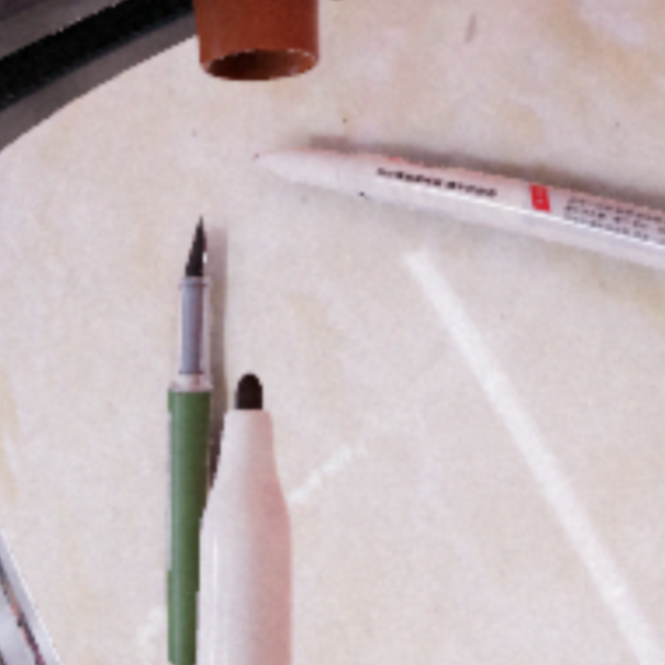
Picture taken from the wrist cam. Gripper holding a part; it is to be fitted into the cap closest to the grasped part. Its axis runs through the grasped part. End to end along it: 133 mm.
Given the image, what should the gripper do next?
Tilt the part's back end 5 deg right and 8 deg away from the camera, pivoting on its leading end. Shift the part 2.7 mm right. Then push it straight in.
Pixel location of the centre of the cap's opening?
x=260, y=65
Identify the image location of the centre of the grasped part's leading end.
x=249, y=372
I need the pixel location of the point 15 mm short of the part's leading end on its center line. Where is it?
x=246, y=543
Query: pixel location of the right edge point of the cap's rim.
x=313, y=63
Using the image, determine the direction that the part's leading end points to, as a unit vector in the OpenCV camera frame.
[0.02, -1.00, -0.03]
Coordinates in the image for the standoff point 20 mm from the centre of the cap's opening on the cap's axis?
x=274, y=284
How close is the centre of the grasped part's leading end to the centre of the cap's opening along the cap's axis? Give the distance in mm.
27.6 mm
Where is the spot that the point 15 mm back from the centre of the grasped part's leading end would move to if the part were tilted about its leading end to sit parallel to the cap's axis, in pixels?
x=261, y=539
